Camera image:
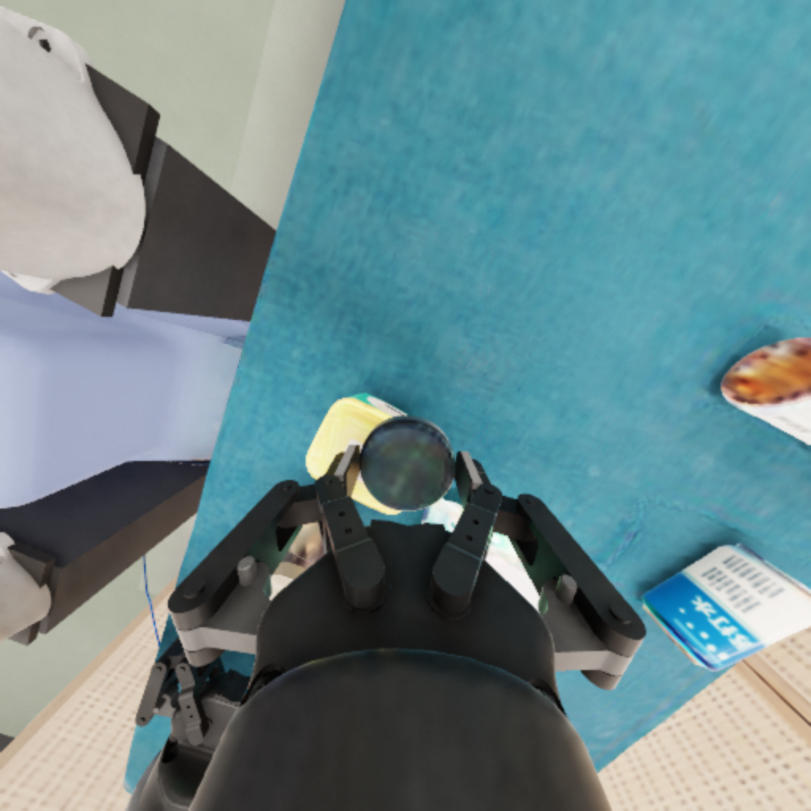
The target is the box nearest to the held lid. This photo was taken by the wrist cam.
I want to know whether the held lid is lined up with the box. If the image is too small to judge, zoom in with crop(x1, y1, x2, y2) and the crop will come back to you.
crop(240, 260, 550, 570)
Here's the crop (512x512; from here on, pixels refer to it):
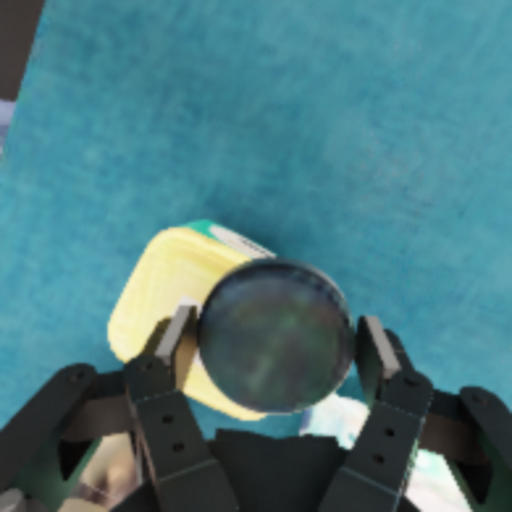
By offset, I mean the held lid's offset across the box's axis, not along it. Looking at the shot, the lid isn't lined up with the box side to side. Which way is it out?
Right
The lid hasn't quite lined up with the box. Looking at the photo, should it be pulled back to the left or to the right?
It should be pulled back to the left.
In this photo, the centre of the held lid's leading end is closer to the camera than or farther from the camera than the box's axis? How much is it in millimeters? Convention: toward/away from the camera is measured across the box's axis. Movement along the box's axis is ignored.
11 mm closer
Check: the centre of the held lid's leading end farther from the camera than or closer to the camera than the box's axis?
closer
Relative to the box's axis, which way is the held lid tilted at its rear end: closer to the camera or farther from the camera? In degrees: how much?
1° closer
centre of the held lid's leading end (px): (274, 330)
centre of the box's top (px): (213, 338)
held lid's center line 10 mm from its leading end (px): (274, 341)
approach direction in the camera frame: [0.03, -0.26, 0.96]
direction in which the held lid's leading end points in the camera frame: [0.02, -0.24, 0.97]
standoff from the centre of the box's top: 2 mm
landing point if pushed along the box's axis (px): (275, 328)
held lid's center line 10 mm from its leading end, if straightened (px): (274, 341)
